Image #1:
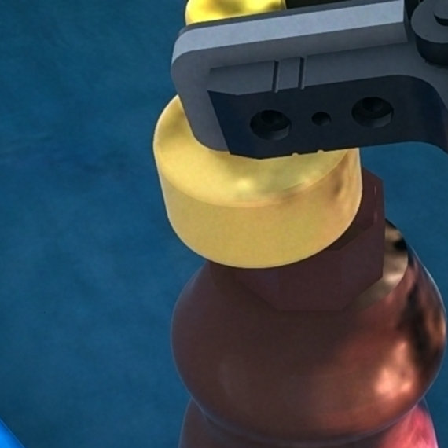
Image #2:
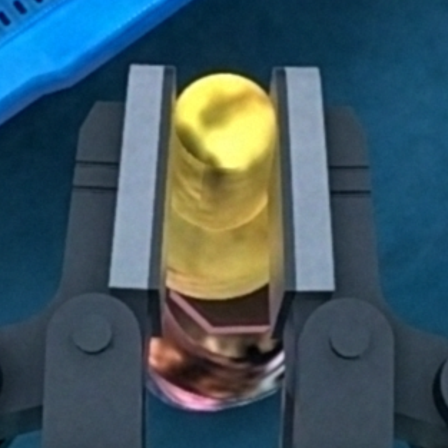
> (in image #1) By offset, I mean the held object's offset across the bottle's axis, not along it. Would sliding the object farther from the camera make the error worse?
No
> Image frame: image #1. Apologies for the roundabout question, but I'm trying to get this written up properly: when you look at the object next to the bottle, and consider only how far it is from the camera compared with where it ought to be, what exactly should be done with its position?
Move it farther from the camera
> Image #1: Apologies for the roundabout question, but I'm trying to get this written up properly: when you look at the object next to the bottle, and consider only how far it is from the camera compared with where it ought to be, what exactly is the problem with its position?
It's too close to the camera
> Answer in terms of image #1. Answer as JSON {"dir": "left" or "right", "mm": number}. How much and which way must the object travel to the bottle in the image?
{"dir": "right", "mm": 8.3}
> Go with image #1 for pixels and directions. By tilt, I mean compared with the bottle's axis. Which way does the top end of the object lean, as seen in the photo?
Left
